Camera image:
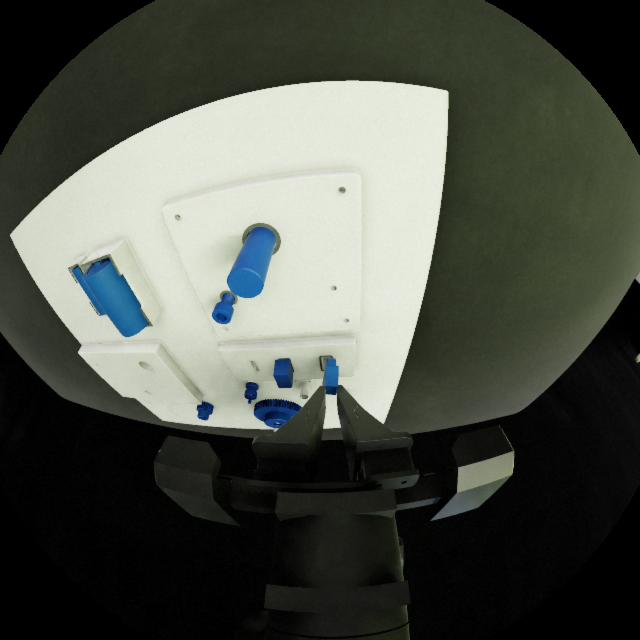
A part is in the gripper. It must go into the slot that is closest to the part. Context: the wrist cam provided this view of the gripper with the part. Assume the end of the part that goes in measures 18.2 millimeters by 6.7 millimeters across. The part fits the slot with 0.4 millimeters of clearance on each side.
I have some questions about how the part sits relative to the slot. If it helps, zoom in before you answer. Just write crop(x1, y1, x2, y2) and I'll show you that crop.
crop(270, 320, 370, 420)
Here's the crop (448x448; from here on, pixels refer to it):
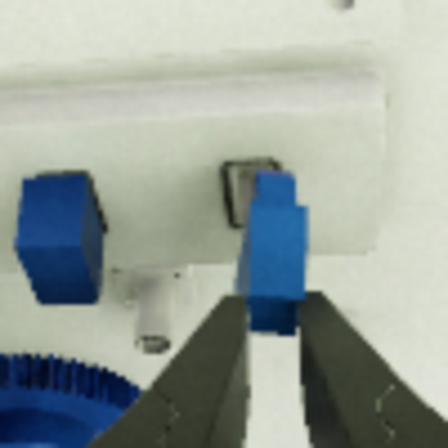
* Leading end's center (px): [267, 207]
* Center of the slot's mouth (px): [253, 195]
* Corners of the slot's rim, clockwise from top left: [229, 167], [270, 164], [276, 222], [237, 224]
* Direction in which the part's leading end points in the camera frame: [0.00, -0.54, 0.84]
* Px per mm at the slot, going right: 5.2
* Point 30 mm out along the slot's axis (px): [258, 333]
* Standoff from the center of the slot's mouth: 10 mm
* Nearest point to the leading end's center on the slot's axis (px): [255, 237]
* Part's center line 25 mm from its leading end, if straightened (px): [273, 330]
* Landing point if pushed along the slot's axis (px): [265, 165]

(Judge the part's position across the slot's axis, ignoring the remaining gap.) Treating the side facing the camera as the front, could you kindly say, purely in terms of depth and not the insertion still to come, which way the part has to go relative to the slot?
Toward the back

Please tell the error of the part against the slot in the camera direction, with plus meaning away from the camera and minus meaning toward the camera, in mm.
-10 mm

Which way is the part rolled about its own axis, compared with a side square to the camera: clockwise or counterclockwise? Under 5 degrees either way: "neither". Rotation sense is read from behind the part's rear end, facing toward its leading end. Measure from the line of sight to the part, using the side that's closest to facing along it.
Clockwise

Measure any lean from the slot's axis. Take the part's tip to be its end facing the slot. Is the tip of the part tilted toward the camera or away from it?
away

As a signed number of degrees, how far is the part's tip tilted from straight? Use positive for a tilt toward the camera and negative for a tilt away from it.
-11.9°

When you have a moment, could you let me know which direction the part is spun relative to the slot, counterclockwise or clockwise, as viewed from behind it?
Clockwise

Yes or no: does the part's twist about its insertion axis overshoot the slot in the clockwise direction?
Yes
